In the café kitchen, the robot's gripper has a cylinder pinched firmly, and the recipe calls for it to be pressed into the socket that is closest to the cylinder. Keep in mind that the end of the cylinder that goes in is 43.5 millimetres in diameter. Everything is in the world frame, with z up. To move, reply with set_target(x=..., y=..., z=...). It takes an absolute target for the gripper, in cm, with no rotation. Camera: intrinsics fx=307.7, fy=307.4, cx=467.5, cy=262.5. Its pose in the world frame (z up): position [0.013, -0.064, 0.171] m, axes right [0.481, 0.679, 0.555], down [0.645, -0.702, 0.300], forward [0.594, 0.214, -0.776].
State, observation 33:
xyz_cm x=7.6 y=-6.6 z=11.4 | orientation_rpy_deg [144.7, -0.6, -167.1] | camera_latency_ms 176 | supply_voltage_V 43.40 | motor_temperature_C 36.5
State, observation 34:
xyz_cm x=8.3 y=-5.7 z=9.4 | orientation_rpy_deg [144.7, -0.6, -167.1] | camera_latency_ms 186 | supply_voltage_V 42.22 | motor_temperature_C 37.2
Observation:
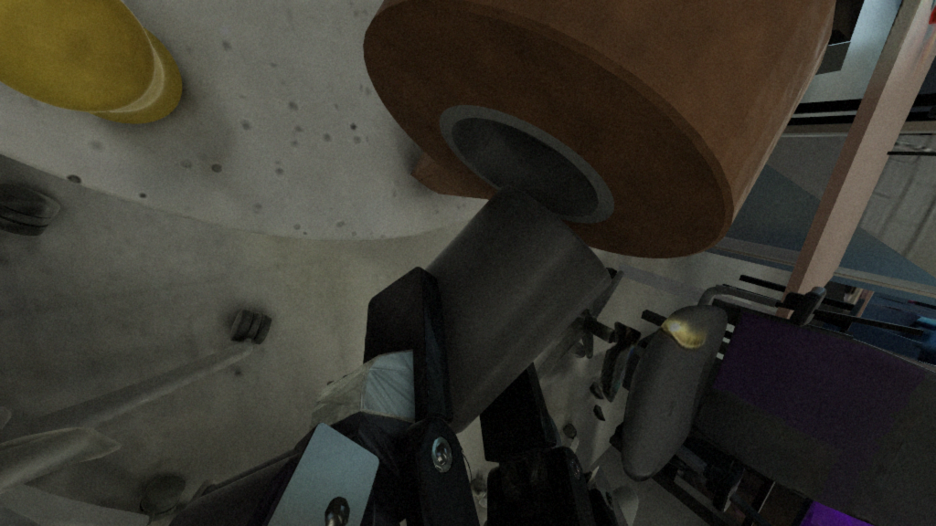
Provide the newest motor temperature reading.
37.2 C
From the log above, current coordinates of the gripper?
x=8.3 y=-5.7 z=9.4
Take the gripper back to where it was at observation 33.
set_target(x=7.6, y=-6.6, z=11.4)
